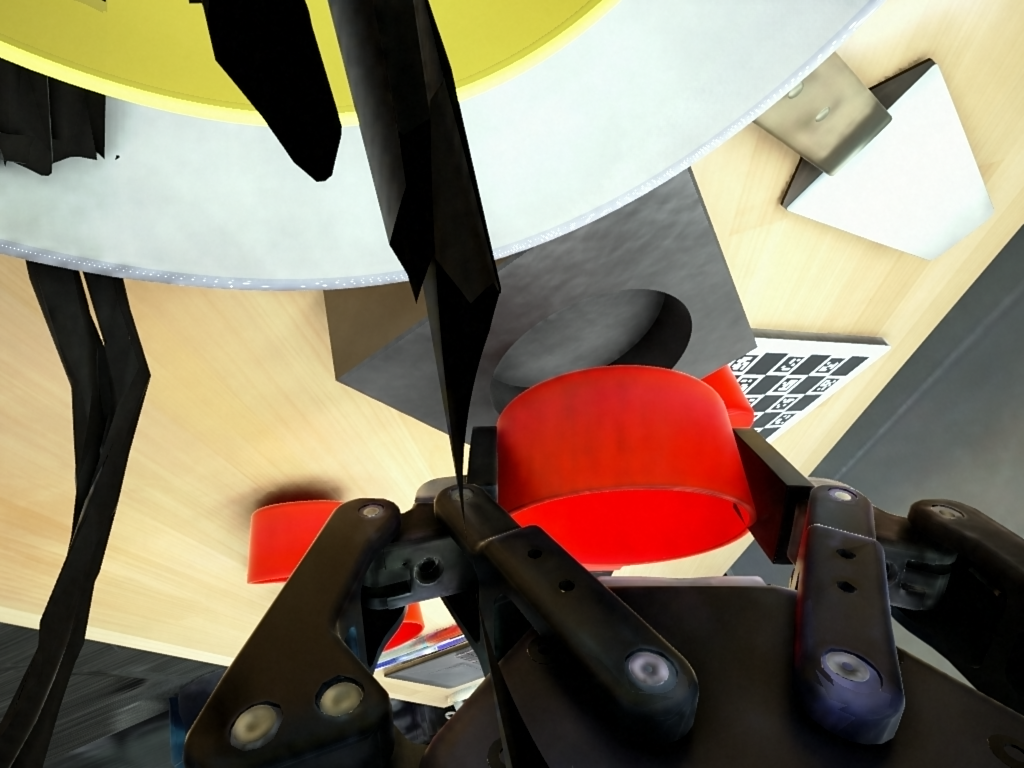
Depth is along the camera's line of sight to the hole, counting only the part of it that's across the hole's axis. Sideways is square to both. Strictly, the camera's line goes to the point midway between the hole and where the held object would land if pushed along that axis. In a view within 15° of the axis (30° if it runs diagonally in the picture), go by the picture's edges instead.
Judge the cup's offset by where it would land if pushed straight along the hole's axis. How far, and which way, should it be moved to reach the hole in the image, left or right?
3.3 mm right
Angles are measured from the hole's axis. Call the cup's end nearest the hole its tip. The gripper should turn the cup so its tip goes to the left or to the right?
So the tip goes to the left.
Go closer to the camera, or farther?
Farther.
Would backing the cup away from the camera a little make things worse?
No
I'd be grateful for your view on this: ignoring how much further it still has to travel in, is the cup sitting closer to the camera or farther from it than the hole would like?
closer
